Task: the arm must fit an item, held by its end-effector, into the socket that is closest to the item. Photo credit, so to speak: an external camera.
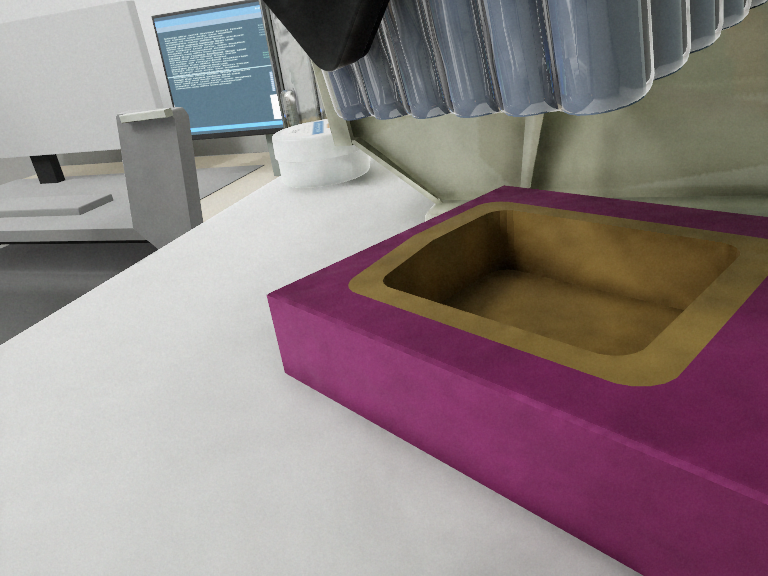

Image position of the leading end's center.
[526, 63]
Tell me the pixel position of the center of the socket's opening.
[544, 262]
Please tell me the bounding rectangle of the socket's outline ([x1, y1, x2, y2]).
[385, 210, 740, 353]
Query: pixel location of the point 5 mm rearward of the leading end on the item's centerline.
[522, 35]
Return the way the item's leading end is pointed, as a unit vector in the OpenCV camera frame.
[0.28, 0.83, 0.49]
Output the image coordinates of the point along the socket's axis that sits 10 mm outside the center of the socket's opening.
[543, 223]
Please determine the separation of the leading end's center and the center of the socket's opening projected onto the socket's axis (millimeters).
47.4 mm
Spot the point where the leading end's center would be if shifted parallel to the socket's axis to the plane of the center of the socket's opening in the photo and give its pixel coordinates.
[532, 295]
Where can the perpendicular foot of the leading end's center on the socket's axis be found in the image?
[541, 53]
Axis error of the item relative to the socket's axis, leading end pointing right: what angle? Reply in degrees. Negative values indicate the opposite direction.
8
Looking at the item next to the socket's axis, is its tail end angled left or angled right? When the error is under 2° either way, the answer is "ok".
Left
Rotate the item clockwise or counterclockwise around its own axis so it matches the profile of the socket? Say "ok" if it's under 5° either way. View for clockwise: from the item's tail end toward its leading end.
ok
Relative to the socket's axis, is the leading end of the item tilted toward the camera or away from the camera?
Away
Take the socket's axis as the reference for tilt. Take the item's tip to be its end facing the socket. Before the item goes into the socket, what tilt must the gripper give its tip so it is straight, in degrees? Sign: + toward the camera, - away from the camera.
+7°
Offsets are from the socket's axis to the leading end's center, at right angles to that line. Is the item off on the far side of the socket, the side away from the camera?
No
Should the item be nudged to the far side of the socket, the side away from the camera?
Yes
